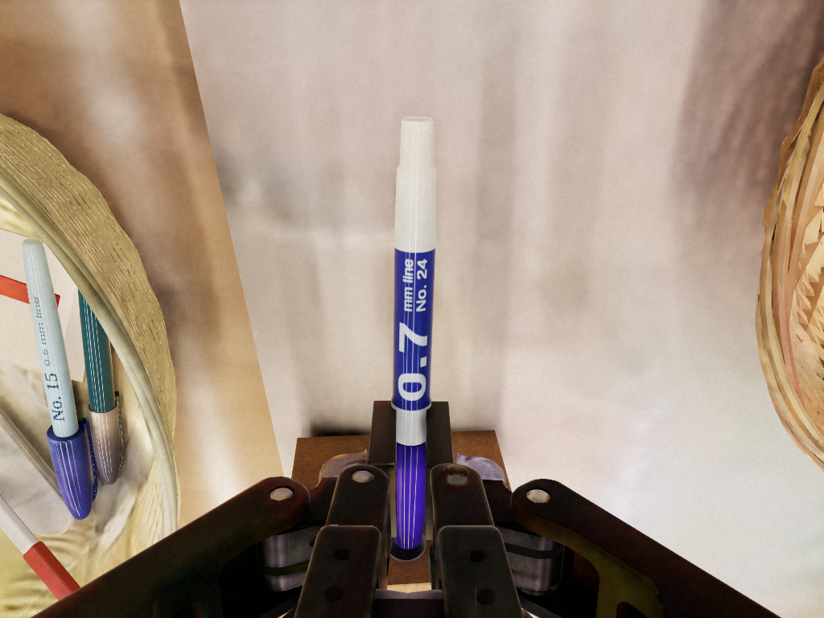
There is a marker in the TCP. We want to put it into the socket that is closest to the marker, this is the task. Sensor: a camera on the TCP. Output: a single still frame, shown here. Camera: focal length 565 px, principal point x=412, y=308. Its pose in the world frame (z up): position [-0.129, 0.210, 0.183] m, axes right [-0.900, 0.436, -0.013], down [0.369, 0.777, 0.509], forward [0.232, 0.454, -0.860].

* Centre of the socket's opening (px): x=405, y=543
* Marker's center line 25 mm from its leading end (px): x=409, y=480
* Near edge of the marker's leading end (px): x=408, y=549
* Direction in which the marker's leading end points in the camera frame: [-0.02, 0.91, 0.42]
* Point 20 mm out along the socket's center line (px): x=406, y=502
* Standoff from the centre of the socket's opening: 1.5 mm
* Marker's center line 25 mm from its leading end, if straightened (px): x=408, y=486
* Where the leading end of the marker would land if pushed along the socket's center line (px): x=408, y=540
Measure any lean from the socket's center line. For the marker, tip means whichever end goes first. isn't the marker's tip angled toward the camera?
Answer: yes
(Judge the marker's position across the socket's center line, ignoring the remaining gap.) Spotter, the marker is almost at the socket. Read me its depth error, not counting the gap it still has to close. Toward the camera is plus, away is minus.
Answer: -0.8 mm
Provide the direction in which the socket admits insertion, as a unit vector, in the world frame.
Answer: [0.45, 0.90, 0.00]
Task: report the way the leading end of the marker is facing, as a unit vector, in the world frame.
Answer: [0.45, 0.89, 0.10]
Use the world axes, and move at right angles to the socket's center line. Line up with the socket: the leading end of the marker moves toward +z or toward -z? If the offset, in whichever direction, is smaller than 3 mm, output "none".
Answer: none
